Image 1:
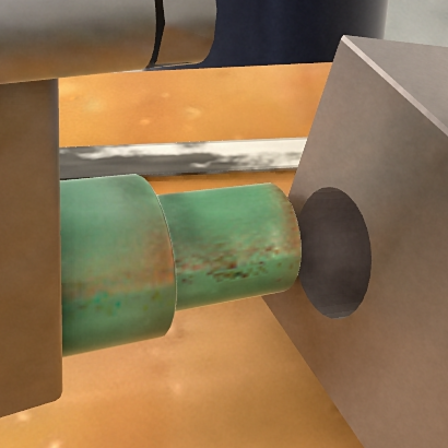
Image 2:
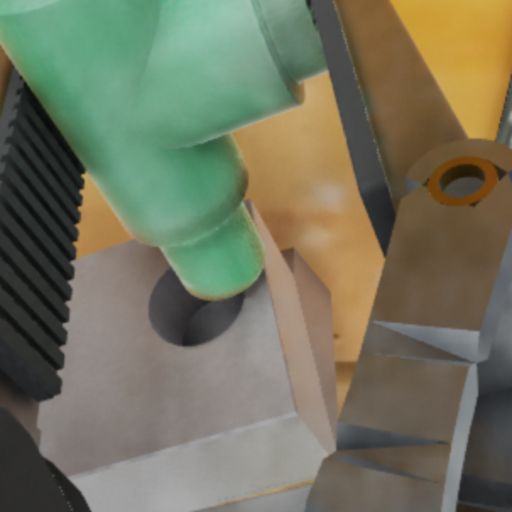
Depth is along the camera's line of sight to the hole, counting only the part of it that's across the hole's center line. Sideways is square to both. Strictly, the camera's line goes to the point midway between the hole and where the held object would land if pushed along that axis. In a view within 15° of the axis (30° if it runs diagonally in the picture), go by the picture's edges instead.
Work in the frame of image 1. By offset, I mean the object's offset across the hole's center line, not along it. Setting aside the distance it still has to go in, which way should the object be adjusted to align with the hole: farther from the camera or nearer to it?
Nearer

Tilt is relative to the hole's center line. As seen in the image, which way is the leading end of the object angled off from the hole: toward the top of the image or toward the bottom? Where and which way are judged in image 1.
top

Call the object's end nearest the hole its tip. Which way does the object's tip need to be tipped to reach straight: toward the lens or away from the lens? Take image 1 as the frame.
Away from the lens, by 5°.

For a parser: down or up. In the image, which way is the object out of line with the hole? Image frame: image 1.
up
